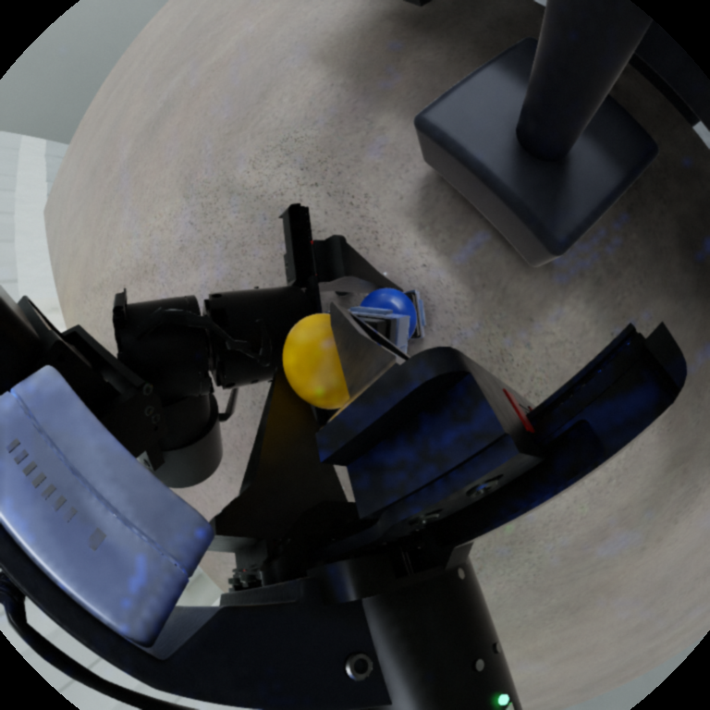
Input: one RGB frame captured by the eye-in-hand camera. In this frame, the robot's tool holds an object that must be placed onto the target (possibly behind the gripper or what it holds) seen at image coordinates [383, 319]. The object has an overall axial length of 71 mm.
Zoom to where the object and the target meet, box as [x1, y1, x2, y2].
[270, 250, 430, 410]
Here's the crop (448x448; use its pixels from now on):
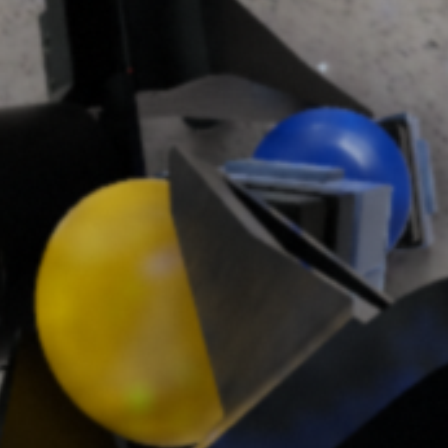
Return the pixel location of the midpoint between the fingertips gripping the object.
(123, 260)
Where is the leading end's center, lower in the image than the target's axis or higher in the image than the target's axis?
lower
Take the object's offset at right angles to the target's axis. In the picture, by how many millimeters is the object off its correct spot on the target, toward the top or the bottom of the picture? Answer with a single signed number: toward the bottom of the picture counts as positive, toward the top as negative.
+12.9 mm
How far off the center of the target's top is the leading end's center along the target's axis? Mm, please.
Unclear when looking along the axis: roughly 5 to 26 mm. A side view would settle it.
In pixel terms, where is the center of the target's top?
(318, 196)
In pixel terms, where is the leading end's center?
(298, 259)
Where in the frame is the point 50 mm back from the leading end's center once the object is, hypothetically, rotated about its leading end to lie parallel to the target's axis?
(220, 294)
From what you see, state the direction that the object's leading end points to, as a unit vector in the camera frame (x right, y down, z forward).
[0.43, -0.18, 0.89]
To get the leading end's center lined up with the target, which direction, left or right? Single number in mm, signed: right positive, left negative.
0.6
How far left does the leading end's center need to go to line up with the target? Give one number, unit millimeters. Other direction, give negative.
-0.6
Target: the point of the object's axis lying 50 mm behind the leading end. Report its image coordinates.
(185, 303)
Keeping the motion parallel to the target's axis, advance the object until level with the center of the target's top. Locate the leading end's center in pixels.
(315, 251)
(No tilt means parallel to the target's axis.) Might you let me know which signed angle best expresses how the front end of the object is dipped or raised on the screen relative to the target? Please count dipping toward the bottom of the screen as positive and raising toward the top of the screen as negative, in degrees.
-2.1°
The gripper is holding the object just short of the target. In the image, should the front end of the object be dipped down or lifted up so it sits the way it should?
down
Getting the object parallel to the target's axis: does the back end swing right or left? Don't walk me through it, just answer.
right
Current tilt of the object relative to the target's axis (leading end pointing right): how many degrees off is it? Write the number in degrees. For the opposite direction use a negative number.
7.1
